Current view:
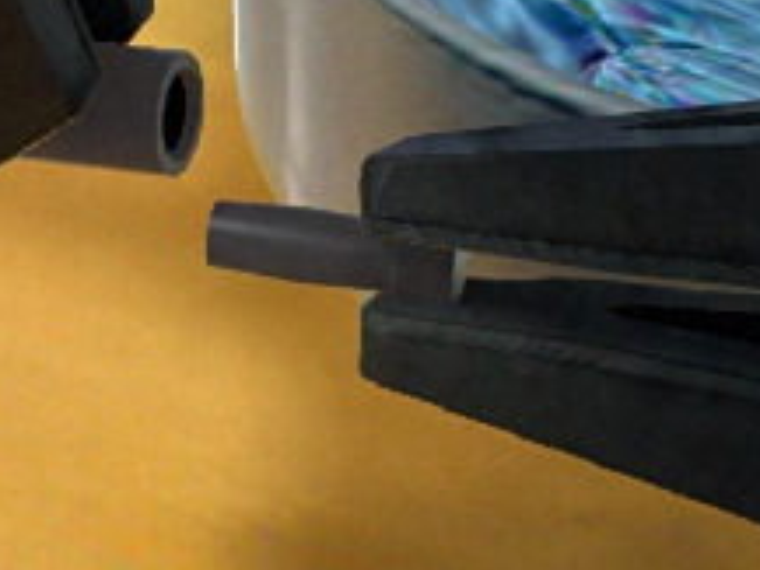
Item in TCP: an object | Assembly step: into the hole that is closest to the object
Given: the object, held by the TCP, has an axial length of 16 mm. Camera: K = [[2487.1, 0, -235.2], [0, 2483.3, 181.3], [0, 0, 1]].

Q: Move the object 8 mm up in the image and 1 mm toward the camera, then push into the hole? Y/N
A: No. Tilt the object's back end 9° toward the camera, pivoting on its leading end. Then make that move, and guide it straight in.
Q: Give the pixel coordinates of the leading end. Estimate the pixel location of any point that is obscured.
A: [213, 233]
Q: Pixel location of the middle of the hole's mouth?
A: [179, 113]
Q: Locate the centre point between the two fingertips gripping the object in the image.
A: [377, 258]
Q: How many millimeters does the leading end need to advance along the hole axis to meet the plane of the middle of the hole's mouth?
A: 3 mm
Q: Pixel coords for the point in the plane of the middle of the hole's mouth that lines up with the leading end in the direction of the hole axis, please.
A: [169, 227]
